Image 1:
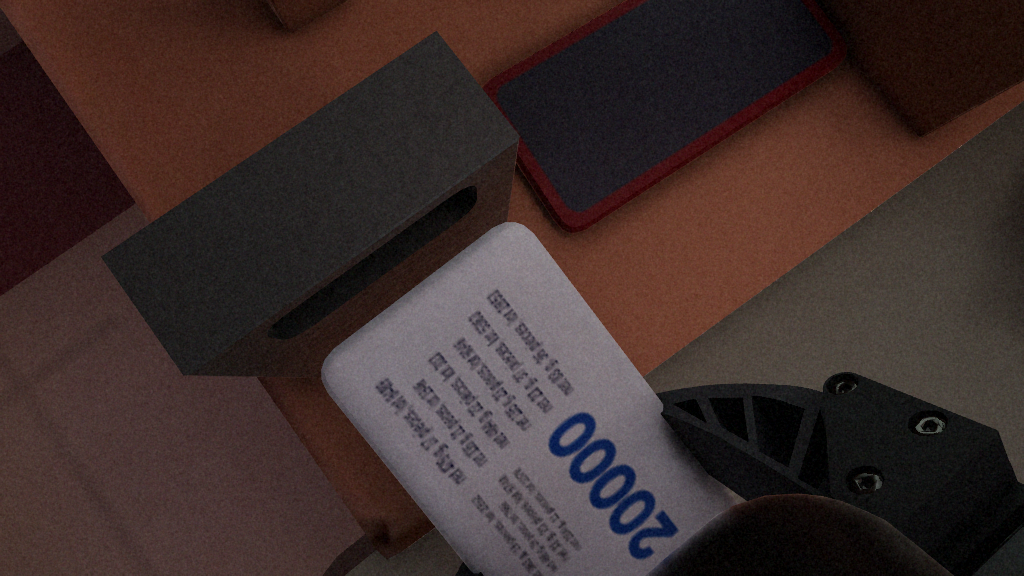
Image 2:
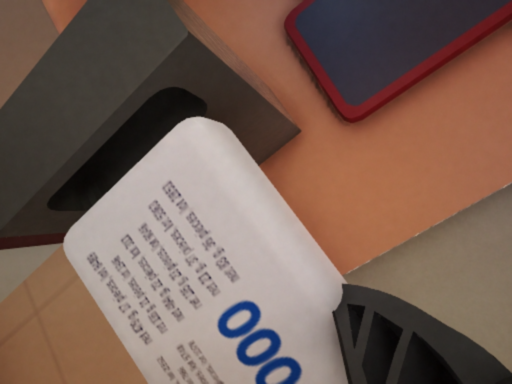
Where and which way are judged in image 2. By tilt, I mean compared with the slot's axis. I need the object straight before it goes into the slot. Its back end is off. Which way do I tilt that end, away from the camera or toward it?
Toward the camera.
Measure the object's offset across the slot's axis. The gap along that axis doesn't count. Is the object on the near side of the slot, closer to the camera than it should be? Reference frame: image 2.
Yes
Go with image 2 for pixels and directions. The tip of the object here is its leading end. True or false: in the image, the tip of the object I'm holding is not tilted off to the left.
False
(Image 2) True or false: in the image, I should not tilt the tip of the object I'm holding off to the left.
True
